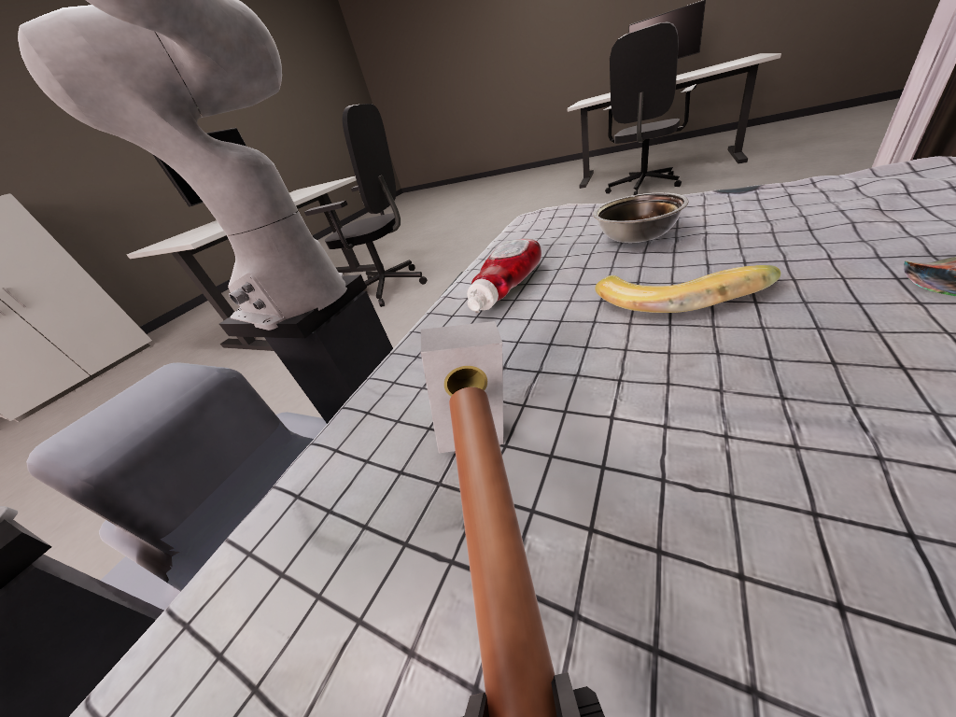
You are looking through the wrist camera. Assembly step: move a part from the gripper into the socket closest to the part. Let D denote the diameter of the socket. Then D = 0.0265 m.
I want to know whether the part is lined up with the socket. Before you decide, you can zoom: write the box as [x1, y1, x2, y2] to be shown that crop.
[360, 320, 550, 510]
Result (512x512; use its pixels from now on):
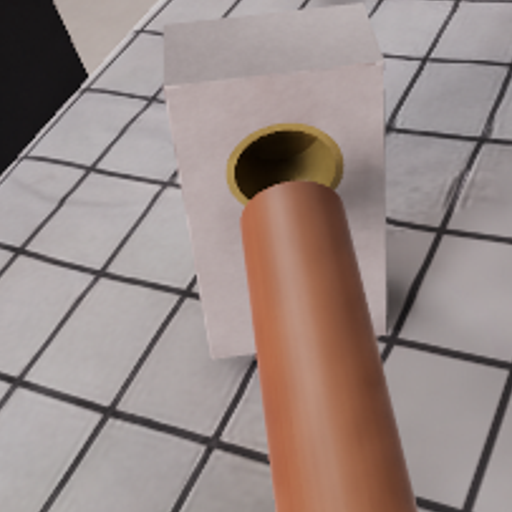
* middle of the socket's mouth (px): (285, 171)
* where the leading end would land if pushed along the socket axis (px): (284, 170)
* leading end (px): (292, 214)

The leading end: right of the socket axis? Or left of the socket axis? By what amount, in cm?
0.01 cm left
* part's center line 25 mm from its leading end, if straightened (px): (304, 289)

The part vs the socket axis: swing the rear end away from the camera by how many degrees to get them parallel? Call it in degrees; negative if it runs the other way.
-7
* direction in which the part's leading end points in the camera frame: [-0.16, -0.65, 0.74]
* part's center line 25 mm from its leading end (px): (307, 297)
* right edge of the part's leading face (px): (343, 205)
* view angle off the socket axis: 39°
